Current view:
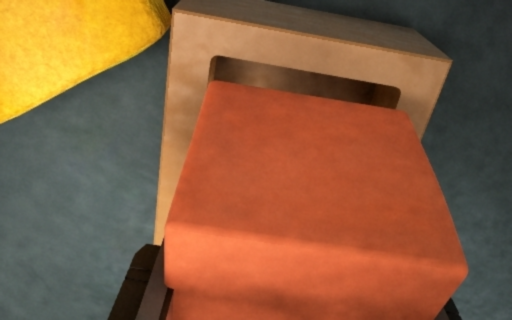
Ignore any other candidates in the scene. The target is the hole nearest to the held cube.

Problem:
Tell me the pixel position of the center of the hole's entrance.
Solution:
(288, 155)
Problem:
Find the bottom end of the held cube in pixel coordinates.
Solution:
(290, 169)
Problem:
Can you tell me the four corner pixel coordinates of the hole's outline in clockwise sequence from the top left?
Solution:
(211, 53), (403, 88), (350, 237), (191, 212)
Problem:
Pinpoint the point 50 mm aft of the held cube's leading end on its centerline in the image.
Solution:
(291, 274)
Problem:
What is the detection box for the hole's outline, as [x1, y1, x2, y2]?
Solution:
[191, 53, 403, 237]
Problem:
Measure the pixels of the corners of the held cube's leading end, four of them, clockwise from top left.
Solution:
(210, 77), (408, 109), (351, 240), (196, 218)
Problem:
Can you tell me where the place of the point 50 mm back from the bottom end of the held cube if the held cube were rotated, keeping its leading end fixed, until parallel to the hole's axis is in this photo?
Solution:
(297, 255)
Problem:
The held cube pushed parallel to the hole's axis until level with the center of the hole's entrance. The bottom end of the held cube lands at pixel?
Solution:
(289, 155)
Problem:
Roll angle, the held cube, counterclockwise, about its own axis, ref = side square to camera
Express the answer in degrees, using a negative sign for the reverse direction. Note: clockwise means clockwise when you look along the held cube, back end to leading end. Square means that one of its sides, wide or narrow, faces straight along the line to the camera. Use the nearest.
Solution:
-12
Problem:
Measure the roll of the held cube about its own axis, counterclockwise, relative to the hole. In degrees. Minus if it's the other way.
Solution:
+1
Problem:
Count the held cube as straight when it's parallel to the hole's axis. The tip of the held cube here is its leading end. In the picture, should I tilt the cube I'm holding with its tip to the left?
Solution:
Yes
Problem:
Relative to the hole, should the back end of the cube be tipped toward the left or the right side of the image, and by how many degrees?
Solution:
Toward the right side, 3 degrees
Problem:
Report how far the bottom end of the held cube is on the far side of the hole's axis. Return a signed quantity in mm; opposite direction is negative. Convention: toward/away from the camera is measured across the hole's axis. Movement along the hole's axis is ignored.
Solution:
-0.1
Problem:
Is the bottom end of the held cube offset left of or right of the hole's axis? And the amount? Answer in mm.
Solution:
Right, 0.4 mm
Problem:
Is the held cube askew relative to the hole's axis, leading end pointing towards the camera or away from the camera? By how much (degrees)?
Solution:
Towards, 9 deg
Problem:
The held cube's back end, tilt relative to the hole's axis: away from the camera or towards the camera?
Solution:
Away
